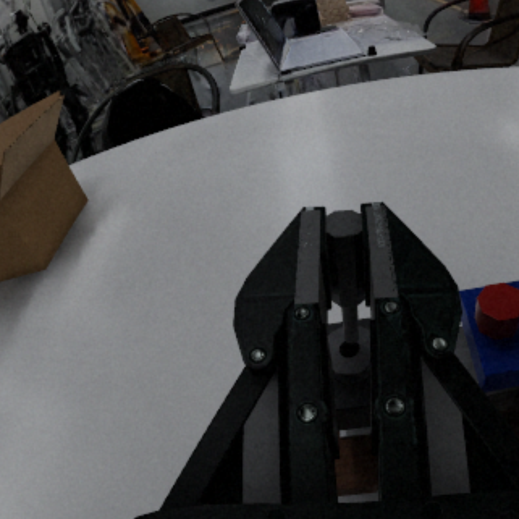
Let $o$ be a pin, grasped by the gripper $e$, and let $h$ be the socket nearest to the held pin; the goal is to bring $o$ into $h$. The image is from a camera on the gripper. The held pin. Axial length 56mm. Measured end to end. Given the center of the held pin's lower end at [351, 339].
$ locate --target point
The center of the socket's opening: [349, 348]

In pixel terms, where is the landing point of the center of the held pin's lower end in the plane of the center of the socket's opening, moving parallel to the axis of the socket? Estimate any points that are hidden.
[353, 344]
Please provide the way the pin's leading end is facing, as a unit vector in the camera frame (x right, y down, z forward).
[0.03, 0.74, 0.68]
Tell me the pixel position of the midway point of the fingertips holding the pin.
[345, 242]
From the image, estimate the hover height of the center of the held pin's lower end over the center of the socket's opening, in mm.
4.1
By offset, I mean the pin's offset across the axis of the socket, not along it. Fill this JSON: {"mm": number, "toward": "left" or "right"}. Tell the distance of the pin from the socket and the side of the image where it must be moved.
{"mm": 2.0, "toward": "left"}
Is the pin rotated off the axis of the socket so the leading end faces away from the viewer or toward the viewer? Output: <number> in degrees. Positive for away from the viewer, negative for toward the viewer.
-2.7
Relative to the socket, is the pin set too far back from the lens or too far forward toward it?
Too far back from the lens, 1.4 mm.
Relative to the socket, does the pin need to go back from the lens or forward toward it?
Forward toward the lens, 1.4 mm.
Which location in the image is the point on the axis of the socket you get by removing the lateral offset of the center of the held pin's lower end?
[347, 343]
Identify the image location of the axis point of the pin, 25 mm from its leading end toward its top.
[348, 294]
